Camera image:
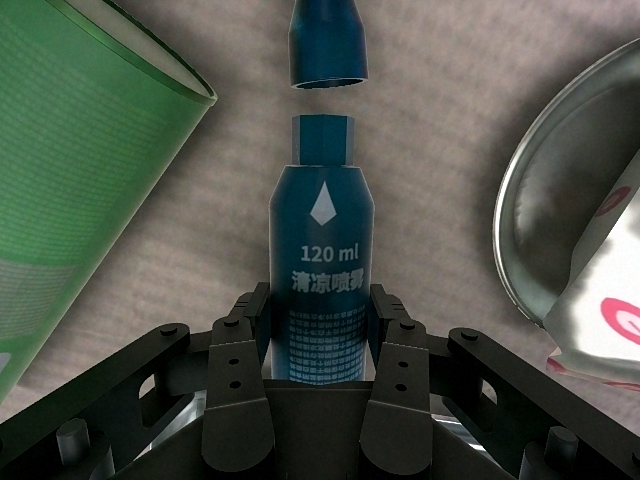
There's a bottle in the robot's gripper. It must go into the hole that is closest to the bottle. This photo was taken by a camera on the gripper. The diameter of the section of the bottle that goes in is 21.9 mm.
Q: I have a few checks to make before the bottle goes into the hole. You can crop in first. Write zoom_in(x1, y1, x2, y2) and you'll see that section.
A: zoom_in(160, 40, 460, 340)
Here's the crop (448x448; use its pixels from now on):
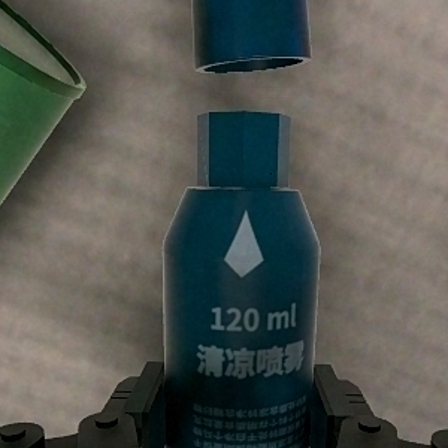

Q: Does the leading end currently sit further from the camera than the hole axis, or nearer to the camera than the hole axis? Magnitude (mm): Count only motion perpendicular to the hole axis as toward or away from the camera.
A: Can't tell exactly from this view: probably between 9 mm nearer and 5 mm further. I'd look again from closer, or from another side.

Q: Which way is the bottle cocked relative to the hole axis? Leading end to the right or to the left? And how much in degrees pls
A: 5.6° right

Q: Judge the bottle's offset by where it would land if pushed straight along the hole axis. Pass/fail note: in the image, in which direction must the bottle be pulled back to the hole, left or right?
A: Right

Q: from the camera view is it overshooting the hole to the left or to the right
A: to the left

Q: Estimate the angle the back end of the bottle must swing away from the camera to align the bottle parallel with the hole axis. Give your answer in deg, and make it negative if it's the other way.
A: 5.2

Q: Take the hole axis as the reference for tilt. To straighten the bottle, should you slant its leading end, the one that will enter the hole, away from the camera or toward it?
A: toward
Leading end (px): [244, 116]
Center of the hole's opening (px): [253, 65]
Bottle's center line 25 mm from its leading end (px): [242, 216]
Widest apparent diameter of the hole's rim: 99 px
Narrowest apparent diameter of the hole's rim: 11 px
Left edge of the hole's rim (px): [203, 70]
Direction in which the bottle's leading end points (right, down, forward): [0.02, -0.97, -0.24]
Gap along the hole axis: 12 mm
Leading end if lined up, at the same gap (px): [256, 115]
